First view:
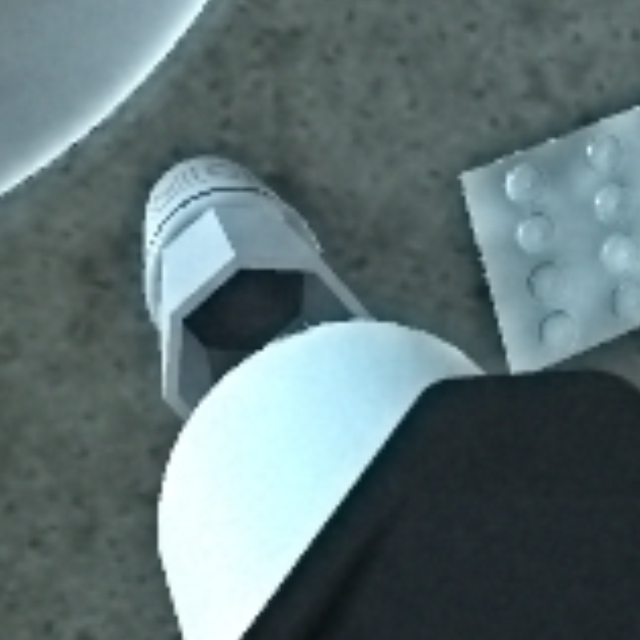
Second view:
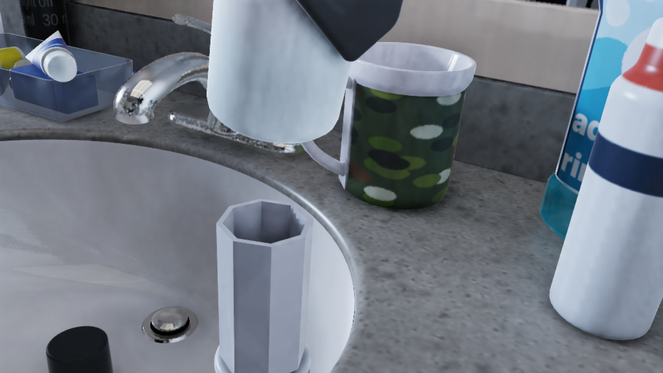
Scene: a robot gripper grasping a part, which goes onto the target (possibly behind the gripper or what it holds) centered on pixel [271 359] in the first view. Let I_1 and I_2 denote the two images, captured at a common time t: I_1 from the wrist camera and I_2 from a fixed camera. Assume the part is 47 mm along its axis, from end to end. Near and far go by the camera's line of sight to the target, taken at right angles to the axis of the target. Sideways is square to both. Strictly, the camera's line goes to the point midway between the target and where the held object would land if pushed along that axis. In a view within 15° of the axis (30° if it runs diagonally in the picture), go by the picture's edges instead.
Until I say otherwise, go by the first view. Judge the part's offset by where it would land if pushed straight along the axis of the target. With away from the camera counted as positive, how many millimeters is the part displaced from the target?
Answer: 2.7 mm
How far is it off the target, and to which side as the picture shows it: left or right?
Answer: 0.6 mm to the right
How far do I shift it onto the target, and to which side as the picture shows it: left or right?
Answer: 0.6 mm to the left
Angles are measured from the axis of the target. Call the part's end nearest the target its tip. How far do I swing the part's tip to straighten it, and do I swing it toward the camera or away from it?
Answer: 12°, away from the camera
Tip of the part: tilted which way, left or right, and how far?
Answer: 4° to the left
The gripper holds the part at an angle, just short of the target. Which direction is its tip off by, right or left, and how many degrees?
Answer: Left, 4 degrees
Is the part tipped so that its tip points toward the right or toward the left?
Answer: Its tip points toward the left.
